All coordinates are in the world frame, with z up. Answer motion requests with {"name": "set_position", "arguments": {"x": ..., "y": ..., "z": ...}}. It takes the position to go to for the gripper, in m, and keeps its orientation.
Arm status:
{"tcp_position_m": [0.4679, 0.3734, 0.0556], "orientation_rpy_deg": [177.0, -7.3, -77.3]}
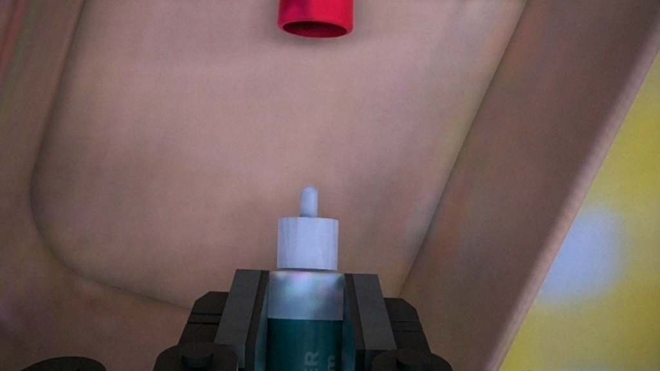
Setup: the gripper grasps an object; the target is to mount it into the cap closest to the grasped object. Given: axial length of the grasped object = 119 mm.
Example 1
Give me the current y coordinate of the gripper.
0.3734 m
